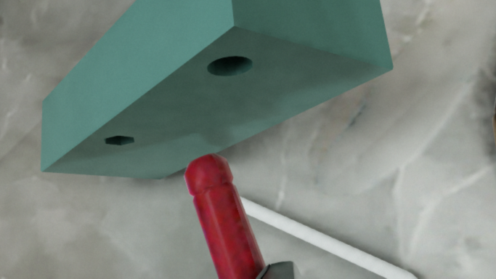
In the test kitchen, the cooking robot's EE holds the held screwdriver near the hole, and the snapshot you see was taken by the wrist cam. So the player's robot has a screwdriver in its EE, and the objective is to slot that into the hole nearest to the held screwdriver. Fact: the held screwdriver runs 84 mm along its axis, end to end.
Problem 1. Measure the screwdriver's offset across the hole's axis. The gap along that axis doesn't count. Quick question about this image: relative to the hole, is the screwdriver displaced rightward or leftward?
It's displaced leftward.
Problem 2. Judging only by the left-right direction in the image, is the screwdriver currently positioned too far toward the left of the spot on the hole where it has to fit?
Yes
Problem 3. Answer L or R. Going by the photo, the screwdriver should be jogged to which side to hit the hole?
R
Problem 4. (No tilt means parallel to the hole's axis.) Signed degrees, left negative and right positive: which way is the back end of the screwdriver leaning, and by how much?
+15°
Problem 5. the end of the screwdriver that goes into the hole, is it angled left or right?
left
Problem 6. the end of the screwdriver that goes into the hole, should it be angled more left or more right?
right
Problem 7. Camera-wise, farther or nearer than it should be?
Nearer
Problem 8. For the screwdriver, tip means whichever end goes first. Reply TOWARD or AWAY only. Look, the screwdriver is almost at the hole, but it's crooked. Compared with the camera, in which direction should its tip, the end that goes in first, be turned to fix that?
AWAY
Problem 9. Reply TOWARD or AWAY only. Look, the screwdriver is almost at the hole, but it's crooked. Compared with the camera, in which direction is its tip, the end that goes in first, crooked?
TOWARD
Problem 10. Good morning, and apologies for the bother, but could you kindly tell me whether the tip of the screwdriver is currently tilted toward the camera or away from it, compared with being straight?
Toward
